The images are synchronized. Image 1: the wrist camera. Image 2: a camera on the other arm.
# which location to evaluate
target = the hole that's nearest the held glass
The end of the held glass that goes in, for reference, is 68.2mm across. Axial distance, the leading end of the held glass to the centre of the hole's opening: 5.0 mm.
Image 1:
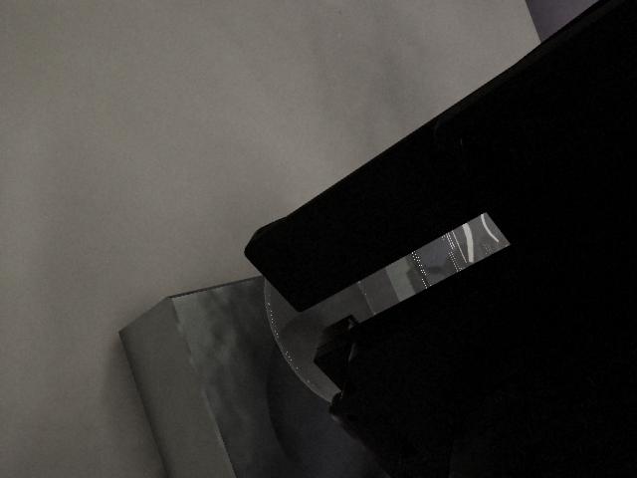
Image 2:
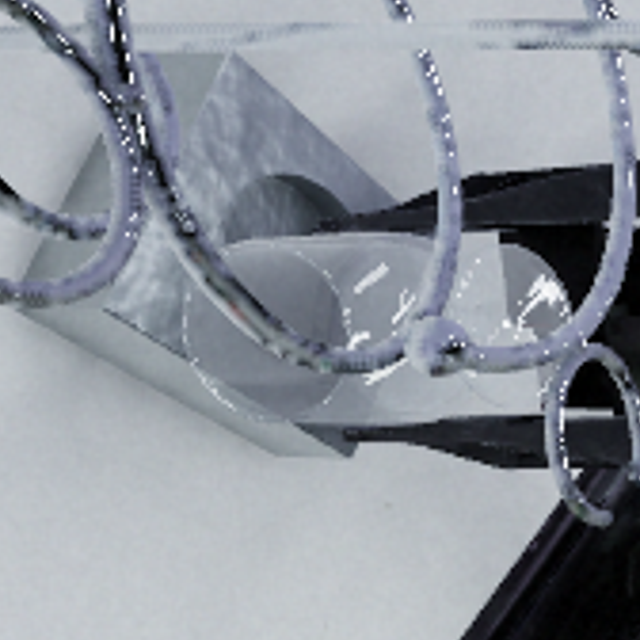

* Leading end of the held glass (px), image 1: [329, 319]
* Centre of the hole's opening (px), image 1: [344, 399]
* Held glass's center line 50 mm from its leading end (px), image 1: [435, 265]
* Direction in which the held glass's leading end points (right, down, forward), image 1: [-0.72, 0.45, 0.53]
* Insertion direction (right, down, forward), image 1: [-0.65, 0.41, 0.64]
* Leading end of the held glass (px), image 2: [273, 332]
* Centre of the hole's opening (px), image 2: [298, 270]
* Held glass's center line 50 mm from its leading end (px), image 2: [376, 330]
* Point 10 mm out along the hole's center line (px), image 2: [320, 271]
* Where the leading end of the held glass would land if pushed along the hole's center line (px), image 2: [261, 332]
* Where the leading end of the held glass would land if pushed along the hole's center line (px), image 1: [320, 323]
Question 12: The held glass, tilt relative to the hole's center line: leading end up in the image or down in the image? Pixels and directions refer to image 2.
Down
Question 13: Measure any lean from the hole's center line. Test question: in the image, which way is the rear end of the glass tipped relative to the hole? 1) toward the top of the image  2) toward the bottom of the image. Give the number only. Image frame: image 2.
1
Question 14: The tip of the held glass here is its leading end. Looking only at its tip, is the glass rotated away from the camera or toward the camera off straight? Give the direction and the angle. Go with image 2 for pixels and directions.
Away from the camera, 7°
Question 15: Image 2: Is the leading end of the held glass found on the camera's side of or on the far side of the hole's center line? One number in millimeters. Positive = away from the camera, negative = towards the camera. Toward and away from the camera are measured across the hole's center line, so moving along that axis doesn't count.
-18.6
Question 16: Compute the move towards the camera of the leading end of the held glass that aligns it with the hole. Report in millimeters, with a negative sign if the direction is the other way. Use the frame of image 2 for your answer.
-18.6
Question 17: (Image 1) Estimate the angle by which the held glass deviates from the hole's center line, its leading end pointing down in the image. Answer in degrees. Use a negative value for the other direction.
1
